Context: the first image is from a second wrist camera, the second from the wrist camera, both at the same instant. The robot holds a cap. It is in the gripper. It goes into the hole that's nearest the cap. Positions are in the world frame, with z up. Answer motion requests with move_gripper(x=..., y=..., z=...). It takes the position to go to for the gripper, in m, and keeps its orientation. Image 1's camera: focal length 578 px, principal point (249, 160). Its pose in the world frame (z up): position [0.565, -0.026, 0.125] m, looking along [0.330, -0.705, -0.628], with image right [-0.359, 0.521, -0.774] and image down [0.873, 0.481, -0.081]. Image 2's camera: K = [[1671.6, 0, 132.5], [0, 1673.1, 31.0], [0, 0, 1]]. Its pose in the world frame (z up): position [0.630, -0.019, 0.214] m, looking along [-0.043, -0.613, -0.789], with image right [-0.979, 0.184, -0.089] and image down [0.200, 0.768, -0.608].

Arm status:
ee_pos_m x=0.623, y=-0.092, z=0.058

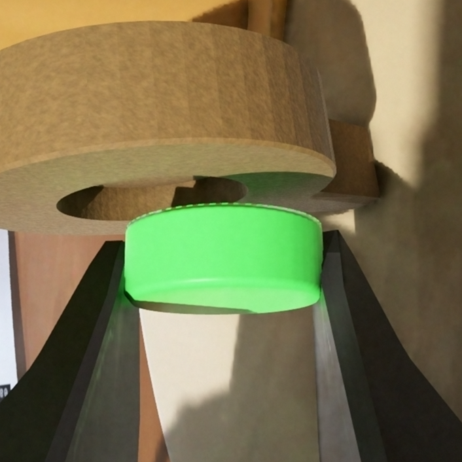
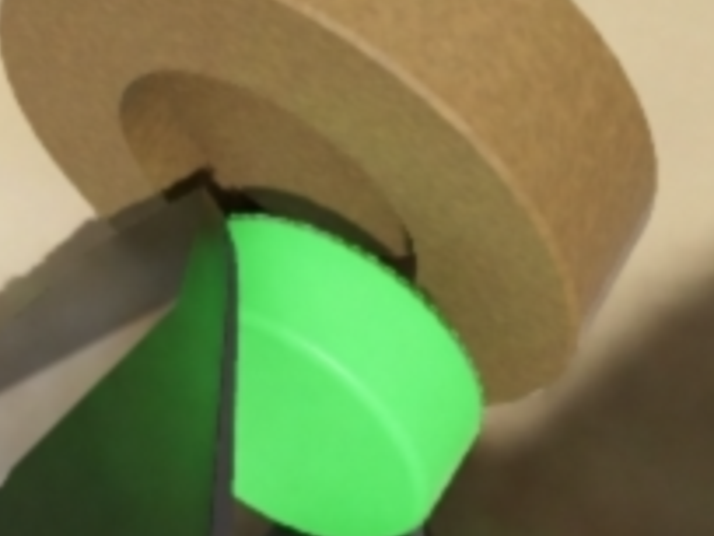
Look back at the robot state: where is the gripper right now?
x=0.623, y=-0.092, z=0.058

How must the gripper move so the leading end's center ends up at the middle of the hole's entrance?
move_gripper(x=0.626, y=-0.106, z=0.064)
